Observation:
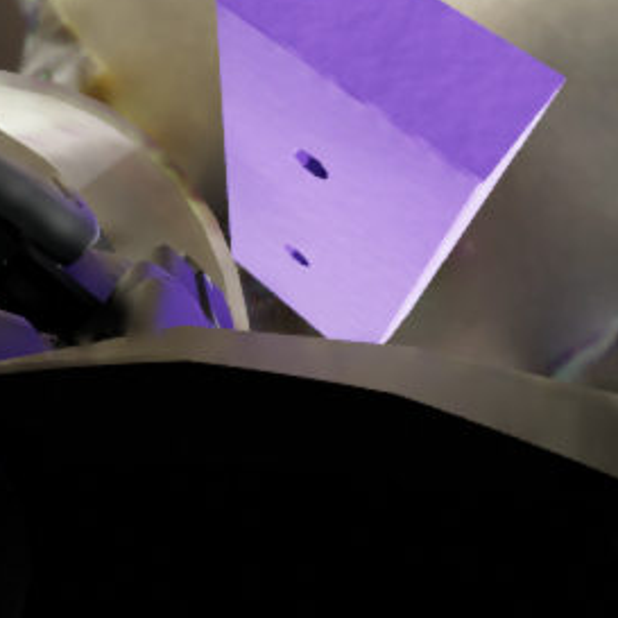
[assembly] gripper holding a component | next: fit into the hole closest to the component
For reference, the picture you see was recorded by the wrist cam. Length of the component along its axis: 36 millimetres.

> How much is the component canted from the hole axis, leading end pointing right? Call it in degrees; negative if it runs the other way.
1.1
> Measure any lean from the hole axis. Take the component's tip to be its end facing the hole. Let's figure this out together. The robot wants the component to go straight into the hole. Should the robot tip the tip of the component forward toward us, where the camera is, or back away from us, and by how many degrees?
Back away from us, 8.2 degrees.
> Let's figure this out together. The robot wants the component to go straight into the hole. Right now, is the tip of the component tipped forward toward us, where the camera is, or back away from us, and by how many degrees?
Forward toward us, 8.2 degrees.
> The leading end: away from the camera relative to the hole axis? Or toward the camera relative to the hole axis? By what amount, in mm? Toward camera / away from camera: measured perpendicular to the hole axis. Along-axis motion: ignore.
Away, 1.8 mm
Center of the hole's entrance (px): [310, 164]
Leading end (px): [195, 262]
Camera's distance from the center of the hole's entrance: 15.9 cm
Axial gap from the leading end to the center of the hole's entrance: 26.5 mm
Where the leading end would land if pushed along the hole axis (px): [292, 152]
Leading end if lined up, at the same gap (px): [212, 276]
